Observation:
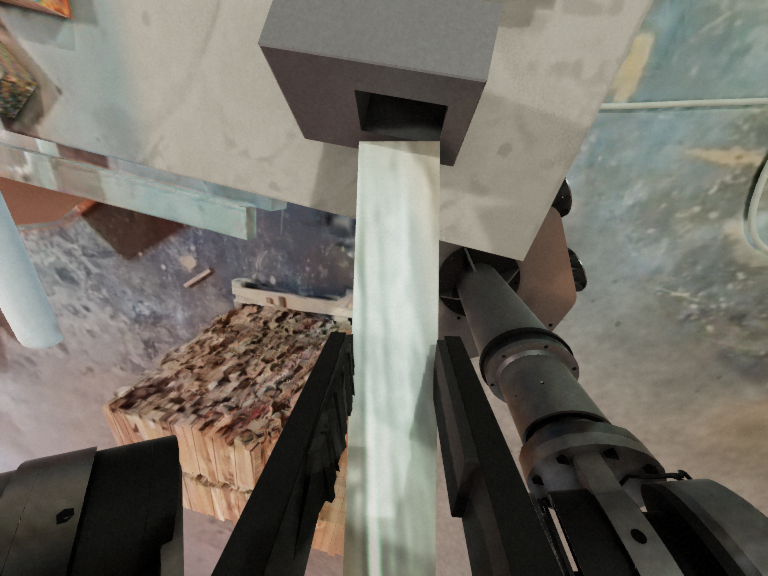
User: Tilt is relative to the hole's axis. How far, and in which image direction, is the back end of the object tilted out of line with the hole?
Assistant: 12° to the right

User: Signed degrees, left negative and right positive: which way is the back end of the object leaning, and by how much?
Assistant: +12°

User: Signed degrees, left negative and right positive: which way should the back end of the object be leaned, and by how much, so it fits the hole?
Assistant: -12°

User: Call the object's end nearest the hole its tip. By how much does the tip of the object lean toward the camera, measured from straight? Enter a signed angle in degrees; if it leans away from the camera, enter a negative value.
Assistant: 2°

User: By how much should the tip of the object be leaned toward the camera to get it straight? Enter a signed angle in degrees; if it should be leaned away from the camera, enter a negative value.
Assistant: -2°

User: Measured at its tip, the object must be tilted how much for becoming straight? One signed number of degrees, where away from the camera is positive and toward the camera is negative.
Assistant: +2°

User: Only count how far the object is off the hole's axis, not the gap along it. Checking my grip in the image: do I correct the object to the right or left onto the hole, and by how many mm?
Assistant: Left, 3.4 mm

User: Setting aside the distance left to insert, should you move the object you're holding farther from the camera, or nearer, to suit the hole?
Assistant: Nearer

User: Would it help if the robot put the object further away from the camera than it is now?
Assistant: No

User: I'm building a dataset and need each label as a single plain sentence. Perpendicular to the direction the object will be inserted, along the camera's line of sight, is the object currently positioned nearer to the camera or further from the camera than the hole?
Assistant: It is positioned further from the camera.
